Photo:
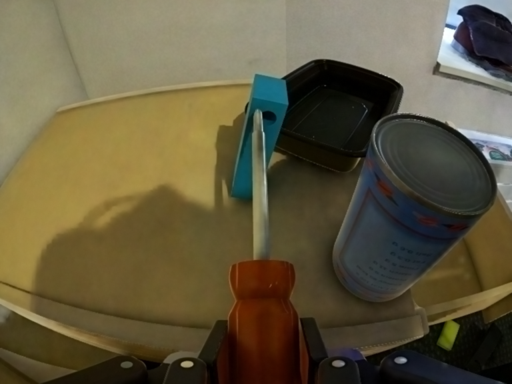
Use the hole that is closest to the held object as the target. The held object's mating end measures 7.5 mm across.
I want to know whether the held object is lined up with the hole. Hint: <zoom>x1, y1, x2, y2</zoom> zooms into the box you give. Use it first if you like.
<zoom>200, 80, 300, 180</zoom>
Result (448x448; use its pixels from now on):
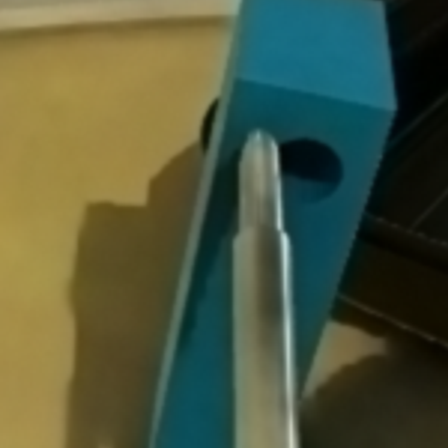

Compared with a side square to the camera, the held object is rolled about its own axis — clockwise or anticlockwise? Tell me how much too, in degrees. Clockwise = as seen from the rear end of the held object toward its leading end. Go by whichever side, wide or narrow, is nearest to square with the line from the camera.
18 degrees clockwise

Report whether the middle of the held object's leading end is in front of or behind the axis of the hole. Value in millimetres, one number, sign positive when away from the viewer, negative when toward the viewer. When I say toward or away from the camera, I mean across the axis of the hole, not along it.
-9.3

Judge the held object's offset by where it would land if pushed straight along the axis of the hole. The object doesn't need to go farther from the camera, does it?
Yes, it does.

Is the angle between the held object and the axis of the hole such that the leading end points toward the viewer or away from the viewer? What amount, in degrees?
12 degrees toward

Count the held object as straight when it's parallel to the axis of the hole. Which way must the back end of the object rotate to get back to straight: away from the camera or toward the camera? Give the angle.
Toward the camera, 12°

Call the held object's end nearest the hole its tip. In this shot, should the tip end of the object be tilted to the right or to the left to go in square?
It should be tilted to the right.

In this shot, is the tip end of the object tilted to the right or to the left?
It's tilted to the left.

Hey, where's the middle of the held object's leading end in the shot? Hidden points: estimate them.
(258, 130)

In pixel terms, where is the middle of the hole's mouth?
(303, 171)

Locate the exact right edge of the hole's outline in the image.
(343, 173)

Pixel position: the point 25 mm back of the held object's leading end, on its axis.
(262, 259)

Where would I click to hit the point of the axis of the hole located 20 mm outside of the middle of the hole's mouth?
(302, 249)

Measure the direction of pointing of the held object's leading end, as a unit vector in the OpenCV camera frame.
[-0.02, -0.87, 0.49]

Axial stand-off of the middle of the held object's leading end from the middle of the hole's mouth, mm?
3.8 mm

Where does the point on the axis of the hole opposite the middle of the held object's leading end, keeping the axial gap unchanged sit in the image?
(303, 185)

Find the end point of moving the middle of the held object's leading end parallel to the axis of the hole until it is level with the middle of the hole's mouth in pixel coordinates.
(259, 117)
